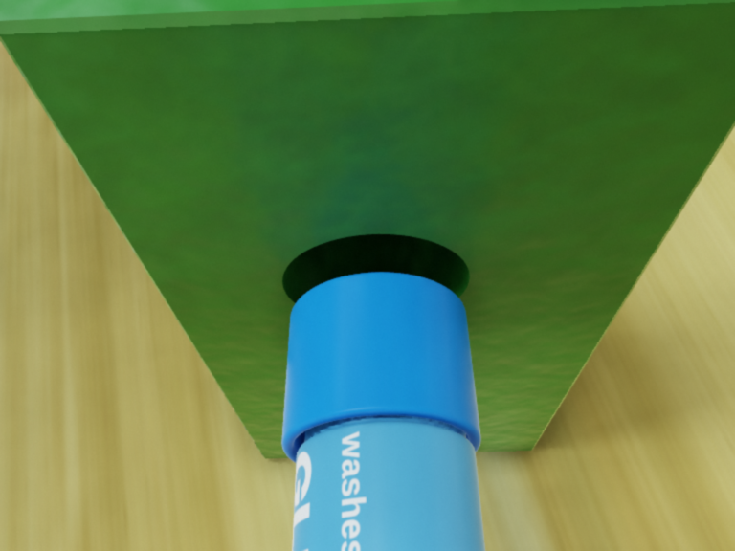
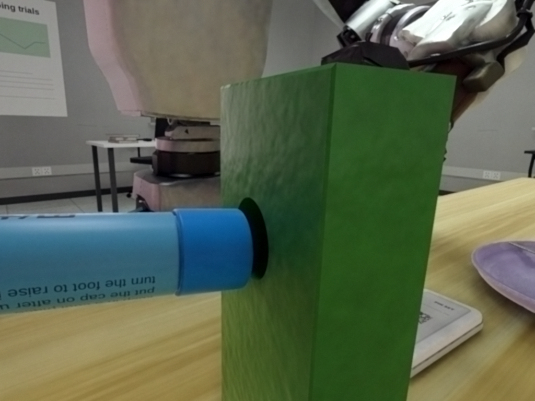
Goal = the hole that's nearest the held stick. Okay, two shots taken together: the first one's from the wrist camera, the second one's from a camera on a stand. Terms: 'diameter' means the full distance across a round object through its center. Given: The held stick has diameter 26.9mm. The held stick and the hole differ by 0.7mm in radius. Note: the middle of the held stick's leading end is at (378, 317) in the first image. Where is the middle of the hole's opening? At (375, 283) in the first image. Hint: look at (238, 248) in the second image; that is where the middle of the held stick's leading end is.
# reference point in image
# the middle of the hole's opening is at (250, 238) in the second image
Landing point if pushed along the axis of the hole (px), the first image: (377, 292)

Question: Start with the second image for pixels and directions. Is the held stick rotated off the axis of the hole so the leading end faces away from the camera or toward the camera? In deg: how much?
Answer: Away, 1°

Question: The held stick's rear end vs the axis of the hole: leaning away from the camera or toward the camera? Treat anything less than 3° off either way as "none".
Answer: none
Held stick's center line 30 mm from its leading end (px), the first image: (383, 520)
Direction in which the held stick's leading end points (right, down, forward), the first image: [-0.01, -0.83, 0.56]
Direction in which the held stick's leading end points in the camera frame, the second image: [0.90, 0.00, 0.43]
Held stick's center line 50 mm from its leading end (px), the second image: (62, 259)
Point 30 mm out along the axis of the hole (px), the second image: (157, 250)
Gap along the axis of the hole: 4.4 mm
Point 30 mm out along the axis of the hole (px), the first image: (382, 485)
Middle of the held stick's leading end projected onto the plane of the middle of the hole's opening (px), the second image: (250, 246)

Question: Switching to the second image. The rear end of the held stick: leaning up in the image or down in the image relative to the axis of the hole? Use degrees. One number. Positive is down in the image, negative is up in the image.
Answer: -4

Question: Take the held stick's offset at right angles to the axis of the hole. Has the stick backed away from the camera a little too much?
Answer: Yes

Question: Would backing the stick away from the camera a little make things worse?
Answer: Yes
